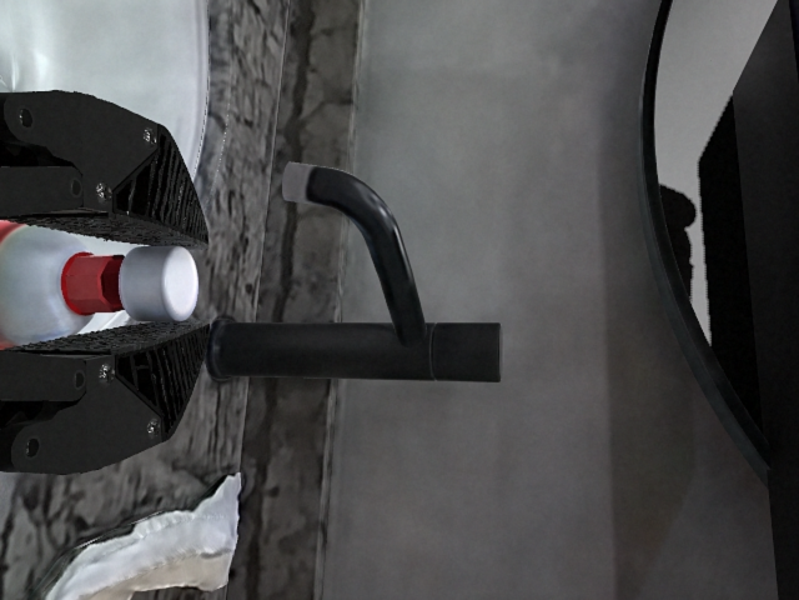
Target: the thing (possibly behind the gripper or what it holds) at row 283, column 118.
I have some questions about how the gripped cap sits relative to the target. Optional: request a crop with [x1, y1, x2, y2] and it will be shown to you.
[70, 180, 230, 340]
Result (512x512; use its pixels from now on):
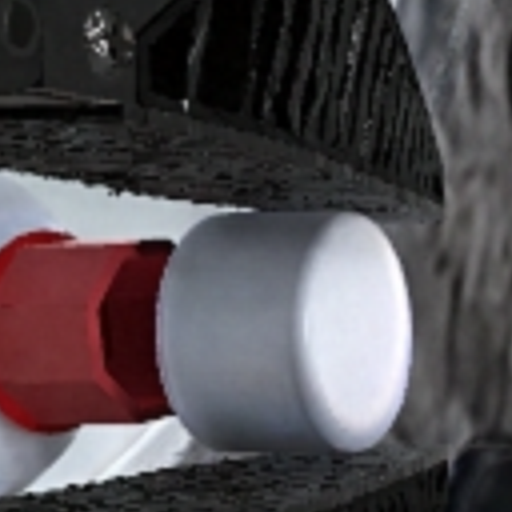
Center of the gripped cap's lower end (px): x=216, y=333
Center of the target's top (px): x=154, y=330
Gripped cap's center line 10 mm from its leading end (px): x=317, y=332
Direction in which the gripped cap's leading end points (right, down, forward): [-1.00, 0.00, 0.09]
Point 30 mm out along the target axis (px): x=438, y=324
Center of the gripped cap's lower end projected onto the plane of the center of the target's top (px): x=181, y=334
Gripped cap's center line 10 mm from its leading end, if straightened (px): x=308, y=331

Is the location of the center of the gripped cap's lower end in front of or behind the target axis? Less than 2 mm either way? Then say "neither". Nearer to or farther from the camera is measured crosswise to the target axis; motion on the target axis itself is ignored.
Behind

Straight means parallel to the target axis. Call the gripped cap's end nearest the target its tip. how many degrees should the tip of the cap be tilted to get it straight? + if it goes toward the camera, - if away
-9°

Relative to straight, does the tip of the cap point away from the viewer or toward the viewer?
toward
